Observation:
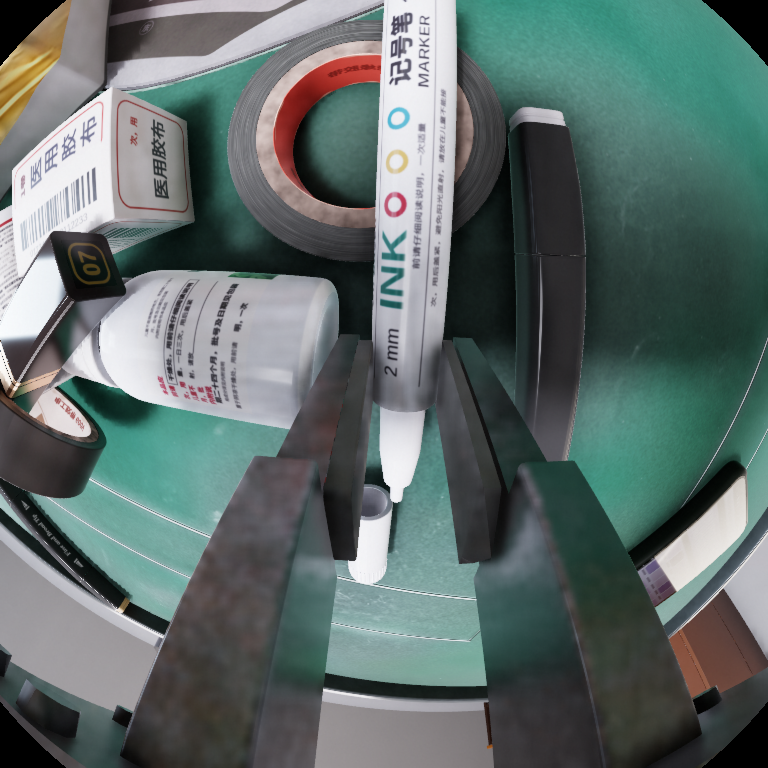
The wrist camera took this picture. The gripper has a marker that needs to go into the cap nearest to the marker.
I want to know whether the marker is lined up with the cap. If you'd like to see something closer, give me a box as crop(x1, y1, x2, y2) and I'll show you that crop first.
crop(300, 380, 480, 560)
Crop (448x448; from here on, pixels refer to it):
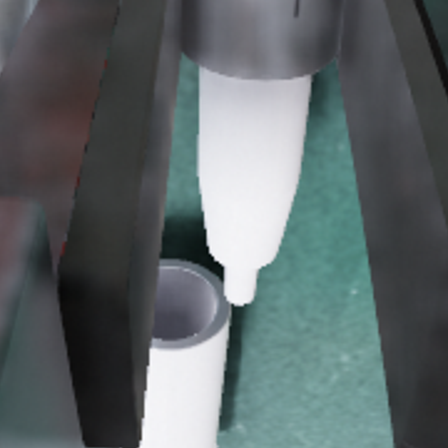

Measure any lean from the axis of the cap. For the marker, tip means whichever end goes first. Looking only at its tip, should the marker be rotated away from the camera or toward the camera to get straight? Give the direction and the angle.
Away from the camera, 5.5°

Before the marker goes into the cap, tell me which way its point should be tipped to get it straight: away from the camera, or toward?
Away

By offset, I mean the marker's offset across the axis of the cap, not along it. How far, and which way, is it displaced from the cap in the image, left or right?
8.0 mm right

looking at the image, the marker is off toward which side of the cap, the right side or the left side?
the right side

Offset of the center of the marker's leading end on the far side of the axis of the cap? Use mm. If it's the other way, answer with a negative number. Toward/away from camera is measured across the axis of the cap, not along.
-4.4

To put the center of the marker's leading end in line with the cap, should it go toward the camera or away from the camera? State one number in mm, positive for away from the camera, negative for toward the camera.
4.4
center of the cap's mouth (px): (169, 302)
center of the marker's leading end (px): (239, 301)
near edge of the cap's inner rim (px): (166, 339)
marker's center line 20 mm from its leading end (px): (250, 154)
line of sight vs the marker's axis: 45.6°
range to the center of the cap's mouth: 10.4 cm
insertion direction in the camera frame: [-0.04, 0.86, 0.51]
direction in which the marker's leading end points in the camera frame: [-0.03, 0.91, 0.42]
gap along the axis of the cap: 6.1 mm
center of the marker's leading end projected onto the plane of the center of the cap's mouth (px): (235, 334)
